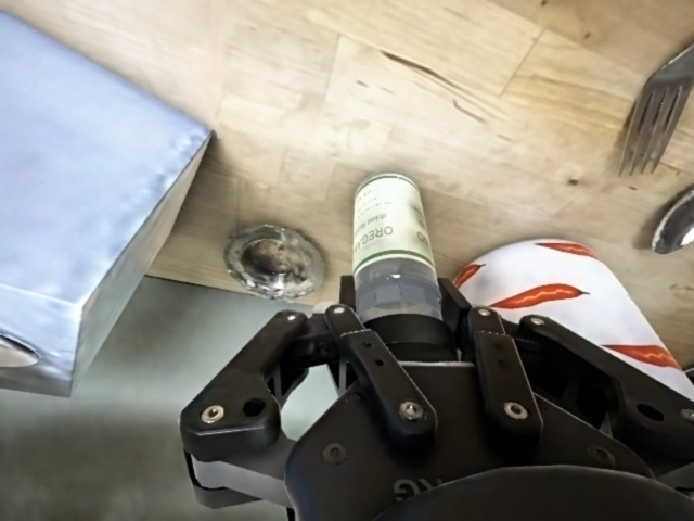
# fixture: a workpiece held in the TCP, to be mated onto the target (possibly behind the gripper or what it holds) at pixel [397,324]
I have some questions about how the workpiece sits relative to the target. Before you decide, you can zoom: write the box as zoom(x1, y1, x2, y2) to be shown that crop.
zoom(340, 240, 500, 400)
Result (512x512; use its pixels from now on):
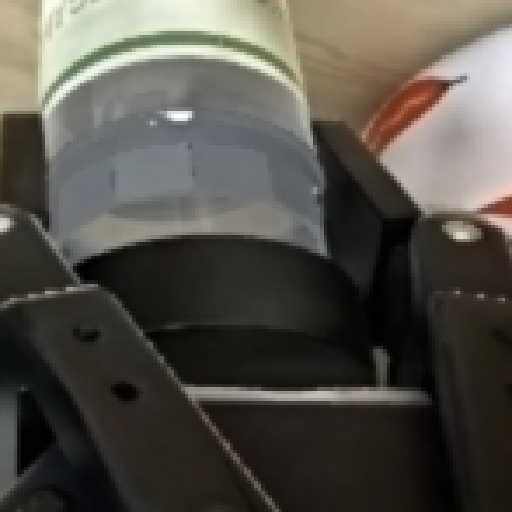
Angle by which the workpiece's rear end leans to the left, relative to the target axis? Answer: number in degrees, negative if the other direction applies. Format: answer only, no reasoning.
-1
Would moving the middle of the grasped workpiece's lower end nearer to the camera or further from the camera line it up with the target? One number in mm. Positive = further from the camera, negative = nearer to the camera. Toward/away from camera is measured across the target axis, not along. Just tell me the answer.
-3.5
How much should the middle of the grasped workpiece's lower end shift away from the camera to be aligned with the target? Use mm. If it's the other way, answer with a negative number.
-3.5
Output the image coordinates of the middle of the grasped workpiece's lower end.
(191, 319)
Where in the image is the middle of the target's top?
(184, 270)
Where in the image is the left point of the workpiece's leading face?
(29, 332)
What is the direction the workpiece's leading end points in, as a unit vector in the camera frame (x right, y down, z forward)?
[0.00, -0.75, 0.66]
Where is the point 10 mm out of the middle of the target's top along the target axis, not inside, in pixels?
(190, 329)
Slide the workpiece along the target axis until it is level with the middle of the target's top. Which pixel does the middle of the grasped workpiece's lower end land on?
(187, 281)
